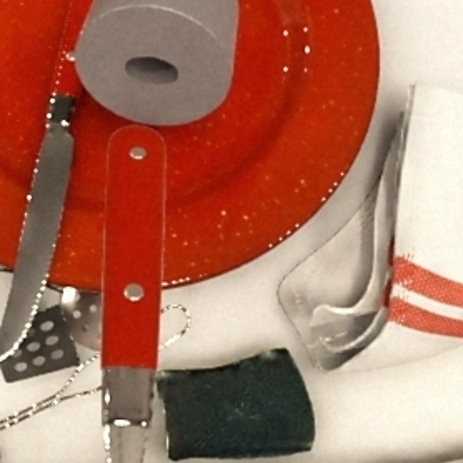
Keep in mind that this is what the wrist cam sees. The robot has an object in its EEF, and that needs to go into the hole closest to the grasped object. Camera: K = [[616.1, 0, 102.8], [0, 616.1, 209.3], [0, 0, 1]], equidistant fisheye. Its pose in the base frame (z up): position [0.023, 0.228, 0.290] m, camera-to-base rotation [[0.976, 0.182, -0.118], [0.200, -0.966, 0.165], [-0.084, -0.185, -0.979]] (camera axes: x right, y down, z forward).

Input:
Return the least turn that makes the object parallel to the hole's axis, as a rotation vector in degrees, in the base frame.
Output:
[6, -4, -8]

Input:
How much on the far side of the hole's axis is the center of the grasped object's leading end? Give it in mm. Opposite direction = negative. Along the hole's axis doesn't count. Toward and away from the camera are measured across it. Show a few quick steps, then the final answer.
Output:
Leading end at (137, 129), hole at (151, 70)
Gap along the axis ≈ 35.1 mm
Pushed straight in, it lands at (154, 62)
Its miss has a component of 8.9 px closer to the camera
Scale that way ≈ 1.97 px/mm
Offset = 8.9 / 1.97 = 4.5 mm
=> -4.5

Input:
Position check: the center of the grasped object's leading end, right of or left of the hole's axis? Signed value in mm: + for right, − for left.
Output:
0.2

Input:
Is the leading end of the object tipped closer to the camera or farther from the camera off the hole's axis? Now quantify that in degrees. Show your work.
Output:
Leading end at (137, 129)
50 mm back along its center line: (133, 250)
If it were straight, that would be at (104, 256)
The difference has a component of 10.6 px closer to the camera
At about 1.79 px/mm, that's 10.6 / 1.79 = 5.9 mm
Its rear end leans asin(5.9 / 50) = 7° that way, so its leading end points farther from the camera
=> Farther, 7°

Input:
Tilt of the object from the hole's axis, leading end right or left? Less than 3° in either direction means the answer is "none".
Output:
Left

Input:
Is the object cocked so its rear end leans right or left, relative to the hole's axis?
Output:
Right

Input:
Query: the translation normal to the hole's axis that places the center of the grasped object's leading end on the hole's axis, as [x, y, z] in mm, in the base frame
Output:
[-0.7, -1.9, -4.0]

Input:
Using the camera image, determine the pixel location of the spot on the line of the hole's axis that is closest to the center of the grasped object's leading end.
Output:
(134, 138)
